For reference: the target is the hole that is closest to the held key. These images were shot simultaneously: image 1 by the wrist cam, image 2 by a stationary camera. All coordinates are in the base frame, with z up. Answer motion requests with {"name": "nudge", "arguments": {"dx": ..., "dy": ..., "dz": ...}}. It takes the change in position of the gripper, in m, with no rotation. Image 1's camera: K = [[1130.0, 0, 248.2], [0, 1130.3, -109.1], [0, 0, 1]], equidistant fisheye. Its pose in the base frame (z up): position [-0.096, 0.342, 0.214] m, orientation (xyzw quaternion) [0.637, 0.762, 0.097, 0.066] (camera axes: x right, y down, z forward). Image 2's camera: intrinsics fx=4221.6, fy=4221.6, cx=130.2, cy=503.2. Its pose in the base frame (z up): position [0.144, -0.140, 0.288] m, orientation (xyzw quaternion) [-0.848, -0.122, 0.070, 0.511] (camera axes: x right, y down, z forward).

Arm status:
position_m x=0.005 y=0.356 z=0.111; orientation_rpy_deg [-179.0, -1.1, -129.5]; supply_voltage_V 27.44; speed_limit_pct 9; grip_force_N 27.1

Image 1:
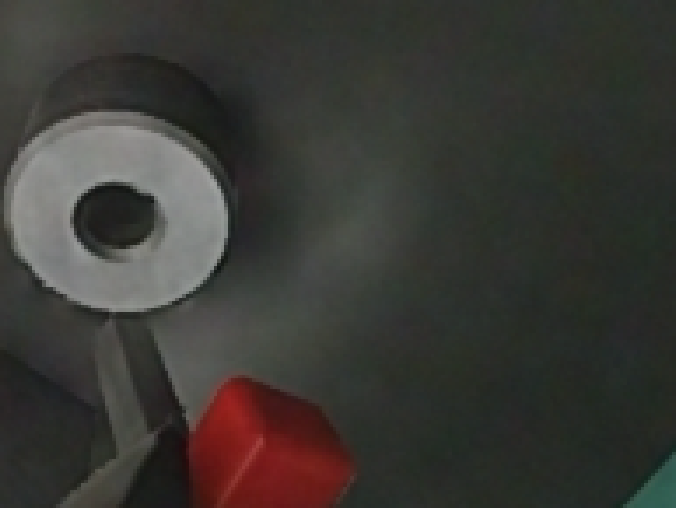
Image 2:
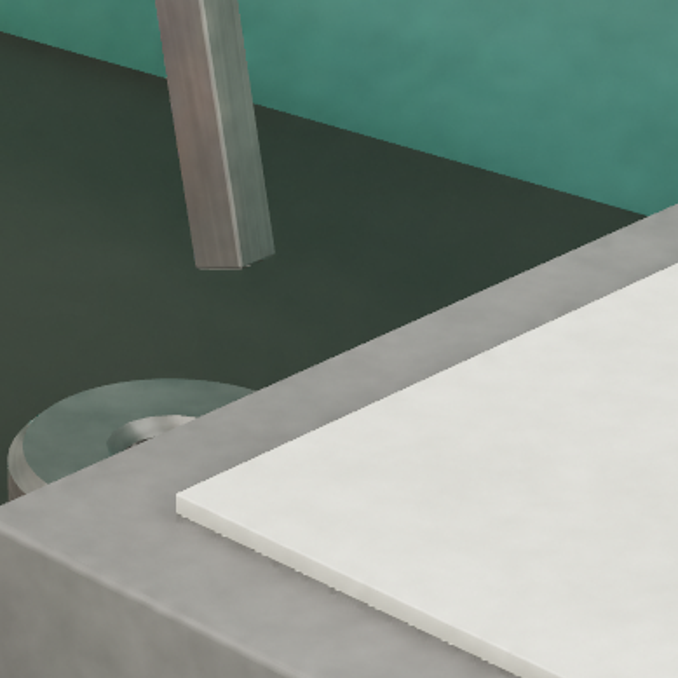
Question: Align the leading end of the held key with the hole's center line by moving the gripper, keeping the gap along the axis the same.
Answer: {"name": "nudge", "arguments": {"dx": -0.007, "dy": -0.003, "dz": 0.000}}
